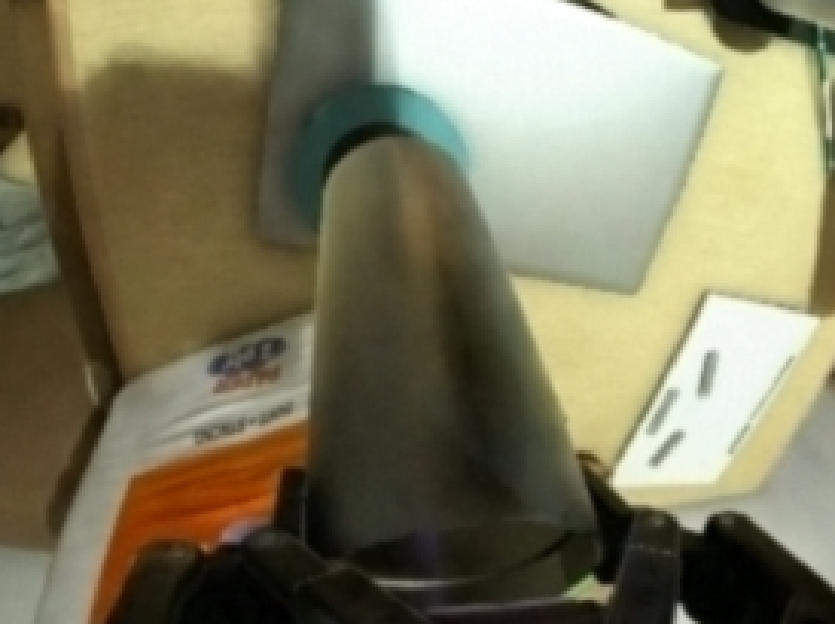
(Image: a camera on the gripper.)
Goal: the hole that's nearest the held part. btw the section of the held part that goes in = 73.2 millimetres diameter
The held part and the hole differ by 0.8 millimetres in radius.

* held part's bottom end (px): x=397, y=200
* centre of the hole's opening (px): x=381, y=178
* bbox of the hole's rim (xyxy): [328, 126, 434, 226]
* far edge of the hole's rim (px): x=393, y=225
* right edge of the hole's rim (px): x=434, y=166
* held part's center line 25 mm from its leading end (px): x=401, y=227
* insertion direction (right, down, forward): [-0.06, -0.60, 0.80]
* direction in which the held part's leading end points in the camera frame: [-0.05, -0.72, 0.69]

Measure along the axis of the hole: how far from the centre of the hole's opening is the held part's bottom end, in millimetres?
Hard to tell at this size: probably 82 to 122 mm. A closer look would settle it.
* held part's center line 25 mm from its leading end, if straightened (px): x=402, y=220
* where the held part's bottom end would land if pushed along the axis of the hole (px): x=381, y=141

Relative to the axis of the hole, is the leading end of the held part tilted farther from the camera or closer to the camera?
closer

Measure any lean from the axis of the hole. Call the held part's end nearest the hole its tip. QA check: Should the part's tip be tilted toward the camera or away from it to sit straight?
The tip should be tilted 9° away from the camera.

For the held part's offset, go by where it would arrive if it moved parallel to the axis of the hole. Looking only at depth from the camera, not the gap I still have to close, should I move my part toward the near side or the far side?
Toward the far side.

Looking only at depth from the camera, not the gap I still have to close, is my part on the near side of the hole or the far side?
It's on the near side.

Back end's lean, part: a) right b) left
b

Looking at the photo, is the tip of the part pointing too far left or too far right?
It's pointing too far right.
